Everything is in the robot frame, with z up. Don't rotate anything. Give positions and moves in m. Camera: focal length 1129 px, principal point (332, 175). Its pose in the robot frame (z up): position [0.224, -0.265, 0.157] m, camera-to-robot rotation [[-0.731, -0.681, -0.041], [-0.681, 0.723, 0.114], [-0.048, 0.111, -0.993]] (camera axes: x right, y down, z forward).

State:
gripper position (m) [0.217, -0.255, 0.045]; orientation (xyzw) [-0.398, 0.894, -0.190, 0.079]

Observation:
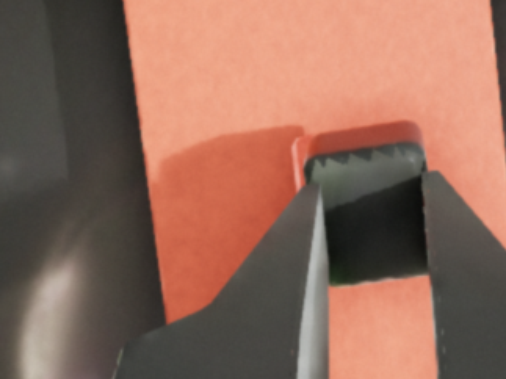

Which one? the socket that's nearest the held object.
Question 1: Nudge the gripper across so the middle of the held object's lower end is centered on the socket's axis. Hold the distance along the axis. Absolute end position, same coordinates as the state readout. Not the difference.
[0.216, -0.251, 0.045]

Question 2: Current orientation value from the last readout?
[-0.398, 0.894, -0.190, 0.079]
